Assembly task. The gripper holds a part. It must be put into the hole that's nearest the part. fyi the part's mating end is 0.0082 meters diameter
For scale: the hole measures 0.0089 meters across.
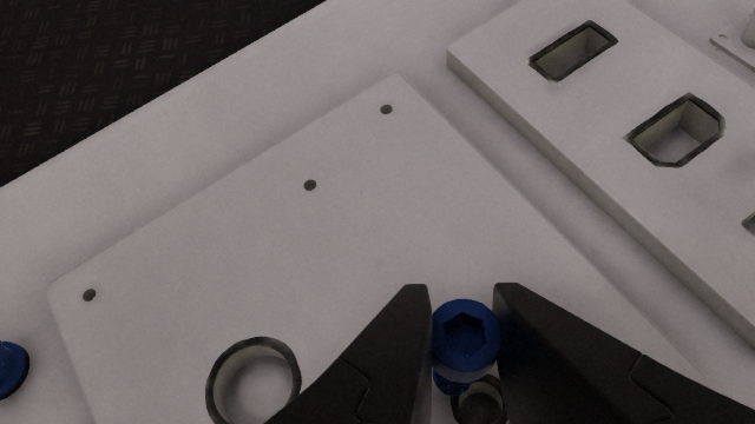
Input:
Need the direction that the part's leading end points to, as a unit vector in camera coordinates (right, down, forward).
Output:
[0.03, 0.49, 0.87]

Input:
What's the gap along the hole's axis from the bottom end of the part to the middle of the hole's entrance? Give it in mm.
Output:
Can't tell exactly from nearly end-on: probably 0 to 7 mm. A side view would settle it.

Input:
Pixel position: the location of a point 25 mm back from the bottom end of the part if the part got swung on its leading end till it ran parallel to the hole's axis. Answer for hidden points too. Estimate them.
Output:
(446, 337)

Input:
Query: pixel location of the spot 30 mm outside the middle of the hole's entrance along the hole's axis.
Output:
(480, 361)

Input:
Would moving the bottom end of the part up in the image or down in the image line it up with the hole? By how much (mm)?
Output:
down, 5.2 mm

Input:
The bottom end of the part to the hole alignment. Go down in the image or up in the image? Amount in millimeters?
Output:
down, 5.2 mm

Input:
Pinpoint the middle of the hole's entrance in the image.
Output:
(480, 403)

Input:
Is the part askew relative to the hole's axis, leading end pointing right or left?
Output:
left

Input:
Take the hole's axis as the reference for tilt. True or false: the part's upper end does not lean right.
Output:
false

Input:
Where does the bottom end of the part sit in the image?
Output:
(452, 375)

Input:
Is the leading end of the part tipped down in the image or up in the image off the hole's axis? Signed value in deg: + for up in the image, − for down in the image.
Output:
1

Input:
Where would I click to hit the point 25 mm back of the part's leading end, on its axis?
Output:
(463, 338)

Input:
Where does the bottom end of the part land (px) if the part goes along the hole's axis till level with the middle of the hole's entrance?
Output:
(452, 378)
